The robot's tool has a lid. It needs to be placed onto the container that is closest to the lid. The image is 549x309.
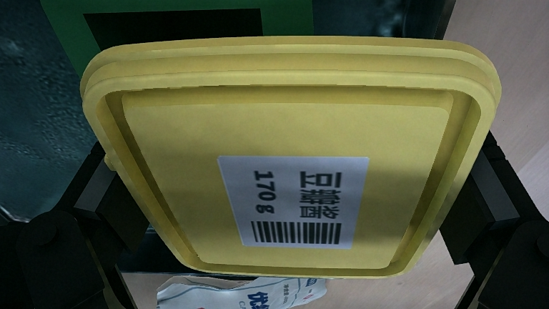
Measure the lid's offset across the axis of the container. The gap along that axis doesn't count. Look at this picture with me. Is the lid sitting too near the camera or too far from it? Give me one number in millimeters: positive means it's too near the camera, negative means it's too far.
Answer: +11.2 mm
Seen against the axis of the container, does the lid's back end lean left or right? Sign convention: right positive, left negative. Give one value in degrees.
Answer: 0
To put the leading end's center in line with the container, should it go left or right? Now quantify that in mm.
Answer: 24.7 mm left
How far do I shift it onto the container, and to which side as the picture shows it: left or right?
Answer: 24.7 mm to the left
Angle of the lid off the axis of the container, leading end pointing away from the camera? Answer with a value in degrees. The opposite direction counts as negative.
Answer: -1
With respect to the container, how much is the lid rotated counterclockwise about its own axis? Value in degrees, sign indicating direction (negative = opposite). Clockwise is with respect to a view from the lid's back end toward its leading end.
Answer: 1
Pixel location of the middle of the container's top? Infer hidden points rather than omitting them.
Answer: (201, 98)
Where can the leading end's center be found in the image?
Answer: (283, 185)
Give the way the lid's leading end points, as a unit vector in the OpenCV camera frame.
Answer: [0.06, -0.81, 0.59]
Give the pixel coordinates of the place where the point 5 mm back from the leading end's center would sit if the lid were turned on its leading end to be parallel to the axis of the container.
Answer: (282, 203)
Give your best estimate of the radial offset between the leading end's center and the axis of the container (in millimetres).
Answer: 27.1
